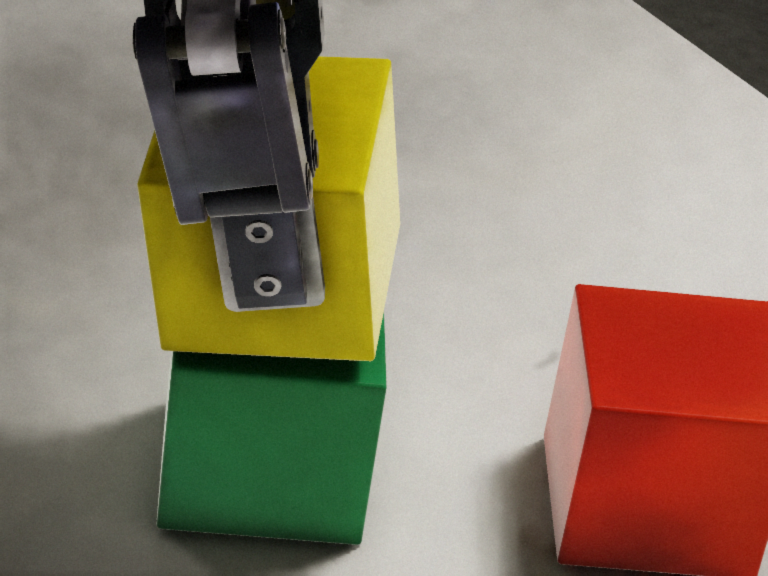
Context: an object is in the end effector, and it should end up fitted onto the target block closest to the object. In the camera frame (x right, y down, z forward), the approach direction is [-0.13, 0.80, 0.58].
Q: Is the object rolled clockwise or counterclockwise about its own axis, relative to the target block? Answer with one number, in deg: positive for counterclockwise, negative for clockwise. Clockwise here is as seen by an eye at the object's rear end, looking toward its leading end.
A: -8

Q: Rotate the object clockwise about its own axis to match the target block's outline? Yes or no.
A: no

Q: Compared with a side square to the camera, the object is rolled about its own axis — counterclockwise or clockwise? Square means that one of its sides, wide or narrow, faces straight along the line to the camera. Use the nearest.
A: clockwise

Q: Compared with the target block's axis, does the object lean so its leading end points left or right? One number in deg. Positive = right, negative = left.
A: +10

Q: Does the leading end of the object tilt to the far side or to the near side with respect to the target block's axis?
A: far side

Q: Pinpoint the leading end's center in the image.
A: [283, 286]

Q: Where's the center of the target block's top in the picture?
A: [281, 313]

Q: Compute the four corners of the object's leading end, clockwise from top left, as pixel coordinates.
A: [199, 215], [401, 224], [374, 363], [160, 352]

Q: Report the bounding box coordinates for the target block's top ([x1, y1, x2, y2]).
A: [170, 242, 388, 387]

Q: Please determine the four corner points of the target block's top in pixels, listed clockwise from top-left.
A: [180, 242], [383, 261], [388, 387], [170, 368]

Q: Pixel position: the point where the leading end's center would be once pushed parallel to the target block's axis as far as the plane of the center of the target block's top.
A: [280, 312]
